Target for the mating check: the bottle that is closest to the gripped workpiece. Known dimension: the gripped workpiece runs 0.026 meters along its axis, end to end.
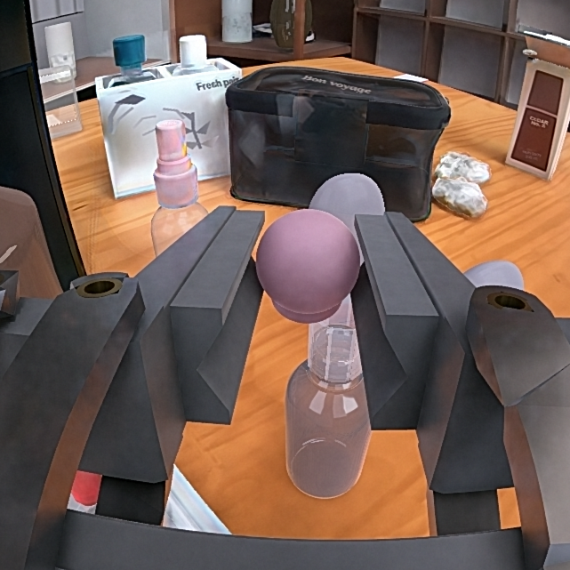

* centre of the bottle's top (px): (341, 309)
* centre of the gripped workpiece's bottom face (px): (306, 293)
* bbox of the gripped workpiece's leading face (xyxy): [270, 266, 342, 324]
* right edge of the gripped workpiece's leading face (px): (343, 296)
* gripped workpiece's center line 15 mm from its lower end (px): (308, 255)
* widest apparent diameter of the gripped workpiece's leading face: 72 px
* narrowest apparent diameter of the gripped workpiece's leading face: 58 px
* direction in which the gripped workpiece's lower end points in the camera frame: [-0.04, 0.62, 0.78]
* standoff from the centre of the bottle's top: 5 mm
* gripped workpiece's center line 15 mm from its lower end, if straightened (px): (308, 246)
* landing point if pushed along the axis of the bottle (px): (306, 308)
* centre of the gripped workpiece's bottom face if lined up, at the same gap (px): (343, 294)
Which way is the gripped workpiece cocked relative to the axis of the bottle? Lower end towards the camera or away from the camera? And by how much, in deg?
13 degrees away
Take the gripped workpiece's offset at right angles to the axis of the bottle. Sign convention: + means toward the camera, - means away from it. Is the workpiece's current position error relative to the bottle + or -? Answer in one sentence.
The error is +.
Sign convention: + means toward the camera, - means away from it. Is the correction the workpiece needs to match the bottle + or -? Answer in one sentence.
The correction is -.
